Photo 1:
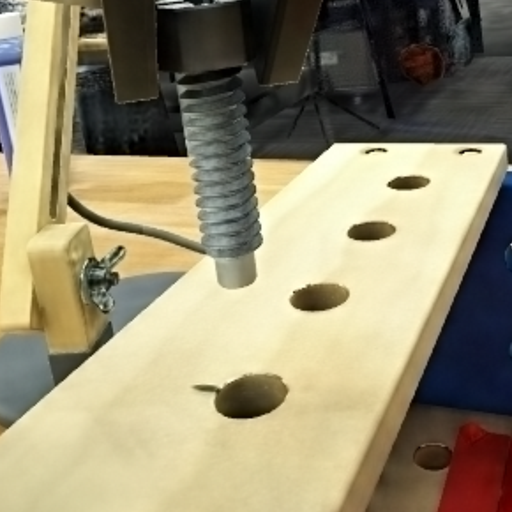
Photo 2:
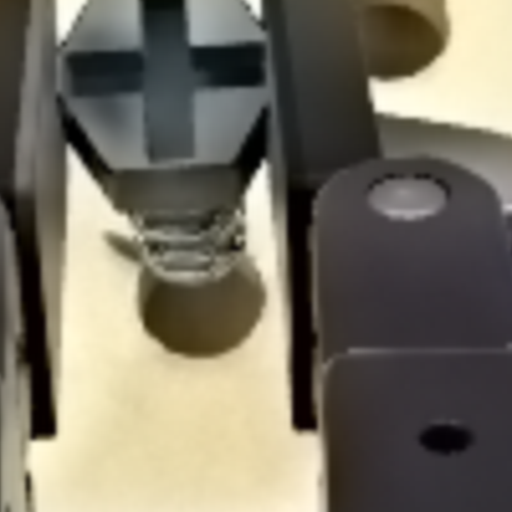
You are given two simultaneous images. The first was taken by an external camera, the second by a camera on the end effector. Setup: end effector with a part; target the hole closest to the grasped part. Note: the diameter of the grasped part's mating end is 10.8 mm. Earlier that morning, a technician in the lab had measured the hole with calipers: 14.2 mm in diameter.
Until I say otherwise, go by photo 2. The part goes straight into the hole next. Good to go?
No. Shift the part 3.5 mm farther from the camera. Then push it straight in.
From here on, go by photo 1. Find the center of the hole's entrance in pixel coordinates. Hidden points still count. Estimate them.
(250, 394)
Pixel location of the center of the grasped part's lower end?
(237, 280)
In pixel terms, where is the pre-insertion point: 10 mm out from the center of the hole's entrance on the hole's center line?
(243, 349)
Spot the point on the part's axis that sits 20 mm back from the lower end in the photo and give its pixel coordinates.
(223, 178)
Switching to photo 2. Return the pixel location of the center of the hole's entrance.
(200, 295)
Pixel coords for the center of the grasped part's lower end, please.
(193, 253)
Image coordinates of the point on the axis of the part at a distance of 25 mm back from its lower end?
(181, 175)
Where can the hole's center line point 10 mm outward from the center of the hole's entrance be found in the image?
(195, 269)
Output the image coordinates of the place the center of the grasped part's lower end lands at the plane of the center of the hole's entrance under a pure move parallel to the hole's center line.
(206, 324)
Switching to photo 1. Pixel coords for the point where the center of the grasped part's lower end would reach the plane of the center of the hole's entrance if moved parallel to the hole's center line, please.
(257, 404)
